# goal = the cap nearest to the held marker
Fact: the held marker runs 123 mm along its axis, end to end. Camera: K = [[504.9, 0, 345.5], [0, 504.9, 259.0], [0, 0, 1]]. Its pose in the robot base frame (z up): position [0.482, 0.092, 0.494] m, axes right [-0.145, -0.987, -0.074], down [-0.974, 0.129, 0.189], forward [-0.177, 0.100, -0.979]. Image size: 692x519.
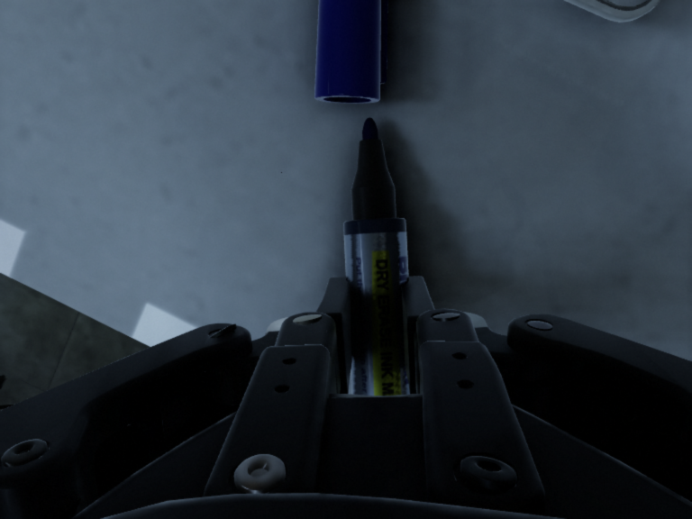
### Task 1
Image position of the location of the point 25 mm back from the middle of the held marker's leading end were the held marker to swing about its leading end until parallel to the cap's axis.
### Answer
(366, 202)
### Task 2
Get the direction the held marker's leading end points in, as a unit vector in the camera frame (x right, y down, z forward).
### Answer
[-0.05, -1.00, -0.02]
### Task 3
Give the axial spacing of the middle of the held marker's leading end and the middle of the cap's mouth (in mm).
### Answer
4
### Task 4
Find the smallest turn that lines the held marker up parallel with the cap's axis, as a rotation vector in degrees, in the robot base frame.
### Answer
[-2, -9, -5]
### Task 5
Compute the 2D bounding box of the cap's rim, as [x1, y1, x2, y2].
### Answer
[323, 96, 371, 102]
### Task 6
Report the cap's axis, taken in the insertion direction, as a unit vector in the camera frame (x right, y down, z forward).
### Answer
[0.03, -0.98, -0.19]
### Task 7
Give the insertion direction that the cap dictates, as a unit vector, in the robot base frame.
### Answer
[0.99, -0.17, 0.00]
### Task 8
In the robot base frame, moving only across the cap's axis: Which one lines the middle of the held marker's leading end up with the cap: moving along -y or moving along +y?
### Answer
+y
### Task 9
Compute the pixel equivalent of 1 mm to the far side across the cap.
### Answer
0.4
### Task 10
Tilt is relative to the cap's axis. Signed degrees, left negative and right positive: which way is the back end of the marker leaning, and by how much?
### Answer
+5°
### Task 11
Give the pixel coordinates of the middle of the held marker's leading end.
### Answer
(369, 117)
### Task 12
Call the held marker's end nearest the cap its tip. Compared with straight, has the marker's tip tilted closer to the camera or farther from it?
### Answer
Farther from the camera.
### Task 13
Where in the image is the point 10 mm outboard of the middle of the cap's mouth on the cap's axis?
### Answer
(346, 136)
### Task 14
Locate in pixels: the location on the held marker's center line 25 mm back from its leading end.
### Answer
(373, 202)
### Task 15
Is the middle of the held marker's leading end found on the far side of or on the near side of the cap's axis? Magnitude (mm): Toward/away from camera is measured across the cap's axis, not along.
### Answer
Can't tell exactly from this view: probably between 2 mm to the far side and 13 mm to the far side. I'd look again from closer, or from another side.
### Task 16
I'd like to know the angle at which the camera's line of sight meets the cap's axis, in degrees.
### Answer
83
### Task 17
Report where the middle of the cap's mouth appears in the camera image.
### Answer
(347, 99)
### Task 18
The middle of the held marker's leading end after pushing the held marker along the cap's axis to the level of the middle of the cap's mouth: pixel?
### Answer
(369, 102)
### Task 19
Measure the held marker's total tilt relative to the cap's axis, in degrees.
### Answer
11
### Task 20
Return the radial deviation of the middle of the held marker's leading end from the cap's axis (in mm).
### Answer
8
